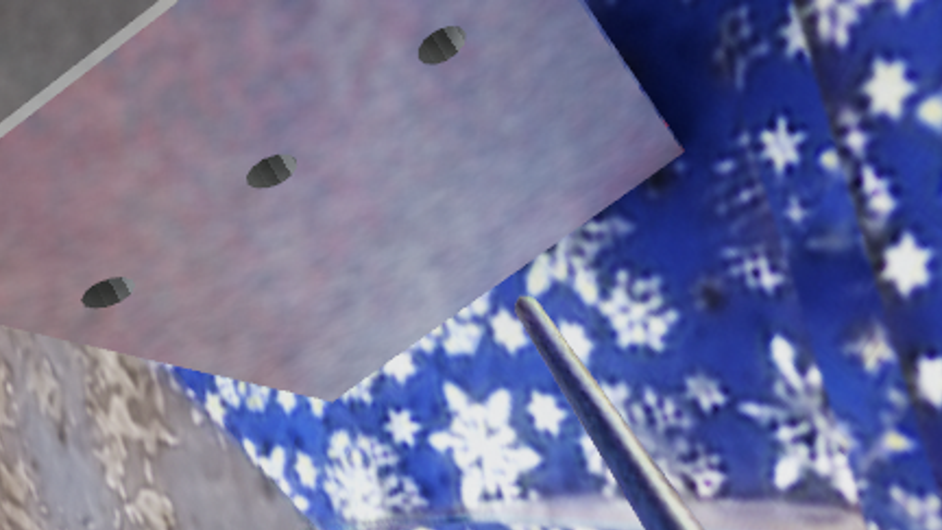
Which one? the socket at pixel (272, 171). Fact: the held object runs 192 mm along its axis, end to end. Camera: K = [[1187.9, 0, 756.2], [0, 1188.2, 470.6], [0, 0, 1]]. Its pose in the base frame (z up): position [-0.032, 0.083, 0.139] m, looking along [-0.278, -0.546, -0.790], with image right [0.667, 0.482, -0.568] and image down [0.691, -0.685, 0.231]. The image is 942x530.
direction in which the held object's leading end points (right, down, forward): [-0.55, -0.80, 0.25]
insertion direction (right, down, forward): [-0.54, -0.83, 0.14]
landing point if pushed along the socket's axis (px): (400, 108)
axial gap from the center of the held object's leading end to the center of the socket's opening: 24 mm

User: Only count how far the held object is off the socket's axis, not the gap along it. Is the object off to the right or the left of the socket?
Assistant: It's off to the right.

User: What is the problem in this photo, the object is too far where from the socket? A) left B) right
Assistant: B

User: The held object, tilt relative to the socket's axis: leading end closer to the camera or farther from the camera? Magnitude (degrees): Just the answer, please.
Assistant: farther, 6°

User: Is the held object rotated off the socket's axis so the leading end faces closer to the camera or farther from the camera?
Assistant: farther

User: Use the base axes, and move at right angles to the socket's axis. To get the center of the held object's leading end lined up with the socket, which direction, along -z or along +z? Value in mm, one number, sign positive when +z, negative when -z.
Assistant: 11
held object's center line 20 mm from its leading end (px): (625, 457)

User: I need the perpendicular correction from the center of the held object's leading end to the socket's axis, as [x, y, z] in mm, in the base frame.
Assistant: [-2.1, -9.0, 10.7]
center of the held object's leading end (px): (519, 296)

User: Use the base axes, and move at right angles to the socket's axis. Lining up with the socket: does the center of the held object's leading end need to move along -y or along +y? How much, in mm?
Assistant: -y, 9 mm

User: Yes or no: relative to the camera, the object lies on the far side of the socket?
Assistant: Yes

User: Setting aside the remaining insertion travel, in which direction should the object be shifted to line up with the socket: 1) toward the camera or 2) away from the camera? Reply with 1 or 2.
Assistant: 1

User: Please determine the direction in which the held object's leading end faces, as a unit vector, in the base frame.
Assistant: [-0.99, 0.14, -0.06]
